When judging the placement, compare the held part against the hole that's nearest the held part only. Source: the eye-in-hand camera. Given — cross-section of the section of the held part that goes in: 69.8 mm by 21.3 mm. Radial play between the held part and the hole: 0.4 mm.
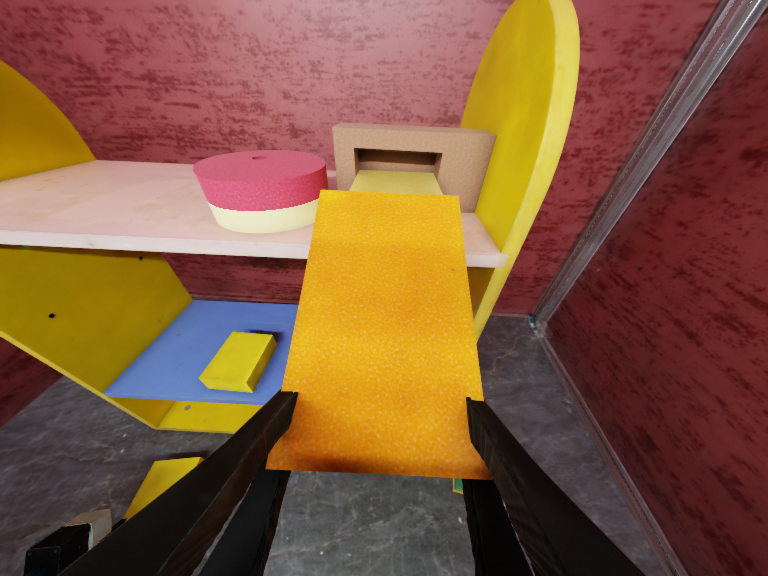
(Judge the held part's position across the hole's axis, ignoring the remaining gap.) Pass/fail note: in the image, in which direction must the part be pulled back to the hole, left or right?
Right
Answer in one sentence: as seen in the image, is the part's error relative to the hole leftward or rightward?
Its error is leftward.
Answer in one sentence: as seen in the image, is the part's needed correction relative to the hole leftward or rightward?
Its needed correction is rightward.
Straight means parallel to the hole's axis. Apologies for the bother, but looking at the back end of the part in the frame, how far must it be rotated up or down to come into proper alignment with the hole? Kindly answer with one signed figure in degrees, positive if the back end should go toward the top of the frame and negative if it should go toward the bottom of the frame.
+26°
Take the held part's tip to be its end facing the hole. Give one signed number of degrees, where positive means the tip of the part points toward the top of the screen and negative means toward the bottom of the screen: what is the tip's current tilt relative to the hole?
26
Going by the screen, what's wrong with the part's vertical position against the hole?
It's low
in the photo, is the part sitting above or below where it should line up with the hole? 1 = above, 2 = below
2
